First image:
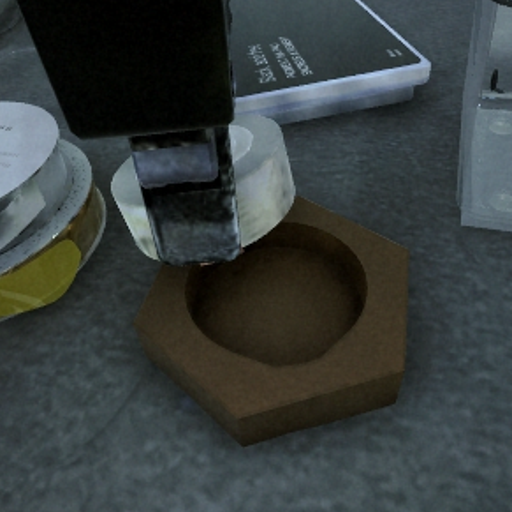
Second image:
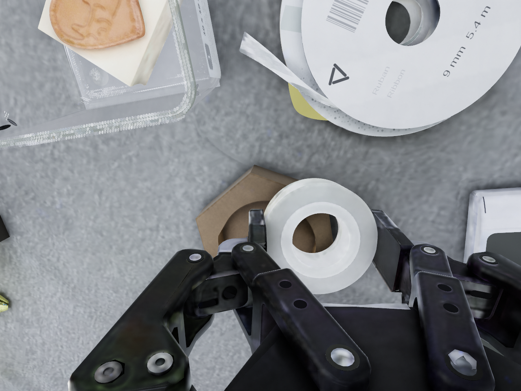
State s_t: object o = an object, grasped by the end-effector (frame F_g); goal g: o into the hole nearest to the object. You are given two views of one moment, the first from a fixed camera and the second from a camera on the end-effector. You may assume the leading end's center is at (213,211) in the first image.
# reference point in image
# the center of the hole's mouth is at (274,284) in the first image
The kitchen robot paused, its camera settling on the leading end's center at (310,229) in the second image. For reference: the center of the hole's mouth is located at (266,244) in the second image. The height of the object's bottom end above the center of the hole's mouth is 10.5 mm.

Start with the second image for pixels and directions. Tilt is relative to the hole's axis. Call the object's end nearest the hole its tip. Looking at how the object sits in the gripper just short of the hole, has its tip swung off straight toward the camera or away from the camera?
Its tip has swung 11° away from the camera.
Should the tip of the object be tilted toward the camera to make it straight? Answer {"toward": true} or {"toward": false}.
{"toward": true}
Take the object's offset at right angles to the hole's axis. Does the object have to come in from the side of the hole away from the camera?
No
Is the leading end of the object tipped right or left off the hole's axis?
Left
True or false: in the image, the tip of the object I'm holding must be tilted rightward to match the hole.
True
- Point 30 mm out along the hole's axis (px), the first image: (269,205)
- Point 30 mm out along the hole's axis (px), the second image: (259,274)
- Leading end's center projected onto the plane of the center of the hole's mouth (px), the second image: (310,220)
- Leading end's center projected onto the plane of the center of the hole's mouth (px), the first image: (217,235)
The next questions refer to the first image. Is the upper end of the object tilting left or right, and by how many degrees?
Left, 10 degrees
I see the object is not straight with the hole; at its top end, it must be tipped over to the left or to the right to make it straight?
It must be tipped to the right.
